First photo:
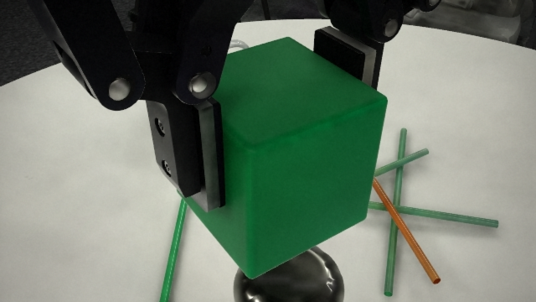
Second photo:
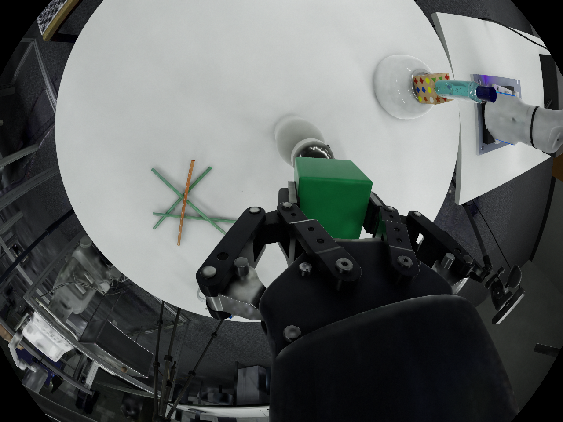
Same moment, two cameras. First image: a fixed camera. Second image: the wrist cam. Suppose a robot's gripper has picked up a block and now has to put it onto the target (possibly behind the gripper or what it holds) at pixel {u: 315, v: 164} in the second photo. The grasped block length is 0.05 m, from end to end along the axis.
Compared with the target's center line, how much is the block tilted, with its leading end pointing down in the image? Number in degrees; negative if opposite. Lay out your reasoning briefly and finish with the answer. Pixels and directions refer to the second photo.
Leading end at (321, 185)
50 mm back along its center line: (332, 214)
If it were straight, that would be at (337, 212)
The difference has a component of 1.7 px down in the image
At about 1.31 px/mm, that's 1.7 / 1.31 = 1.3 mm
Its back end leans asin(1.3 / 50) = 1° that way, so its leading end points up in the image
Answer: -1
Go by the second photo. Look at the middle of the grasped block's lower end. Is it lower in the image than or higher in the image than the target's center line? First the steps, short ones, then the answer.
Leading end at (321, 185), target at (315, 164)
Gap along the axis ≈ 26.3 mm
Pushed straight on, it lands at (315, 175)
Its miss has a component of 11.2 px down in the image
Scale that way ≈ 0.97 px/mm
Offset = 11.2 / 0.97 = 11.5 mm
Answer: lower
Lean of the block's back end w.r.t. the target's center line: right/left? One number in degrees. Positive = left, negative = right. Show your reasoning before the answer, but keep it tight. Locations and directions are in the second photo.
Leading end at (321, 185)
50 mm back along its center line: (332, 214)
If it were straight, that would be at (337, 212)
The difference has a component of 3.9 px left
At about 1.41 px/mm, that's 3.9 / 1.41 = 2.8 mm
Its back end leans asin(2.8 / 50) = 3° that way, so its leading end points right
Answer: +3
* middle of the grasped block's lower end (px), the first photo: (269, 206)
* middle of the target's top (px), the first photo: (288, 272)
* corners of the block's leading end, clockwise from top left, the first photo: (175, 192), (283, 148), (368, 220), (250, 283)
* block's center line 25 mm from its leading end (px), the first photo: (271, 150)
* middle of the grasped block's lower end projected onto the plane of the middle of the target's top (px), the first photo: (269, 253)
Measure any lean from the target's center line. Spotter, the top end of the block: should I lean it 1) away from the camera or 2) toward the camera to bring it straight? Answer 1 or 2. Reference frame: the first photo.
2
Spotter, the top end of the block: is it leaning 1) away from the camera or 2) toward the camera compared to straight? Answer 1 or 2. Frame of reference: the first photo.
1
